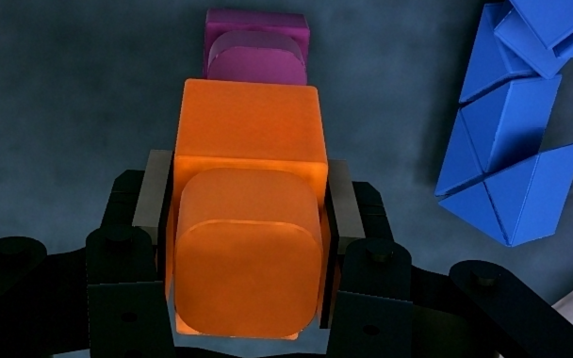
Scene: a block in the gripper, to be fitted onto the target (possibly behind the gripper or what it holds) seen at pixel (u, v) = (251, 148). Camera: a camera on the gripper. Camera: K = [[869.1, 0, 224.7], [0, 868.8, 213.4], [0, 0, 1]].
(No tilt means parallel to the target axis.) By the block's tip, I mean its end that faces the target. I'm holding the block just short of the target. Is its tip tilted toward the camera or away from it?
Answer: Toward the camera.
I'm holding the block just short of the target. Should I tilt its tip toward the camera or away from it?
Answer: Away from the camera.
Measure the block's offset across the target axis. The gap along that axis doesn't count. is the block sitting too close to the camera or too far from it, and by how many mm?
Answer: too close to the camera, 1.8 mm
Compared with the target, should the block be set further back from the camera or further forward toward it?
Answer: Further back
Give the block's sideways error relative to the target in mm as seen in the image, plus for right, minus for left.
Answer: -2.5 mm
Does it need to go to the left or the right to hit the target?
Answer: right
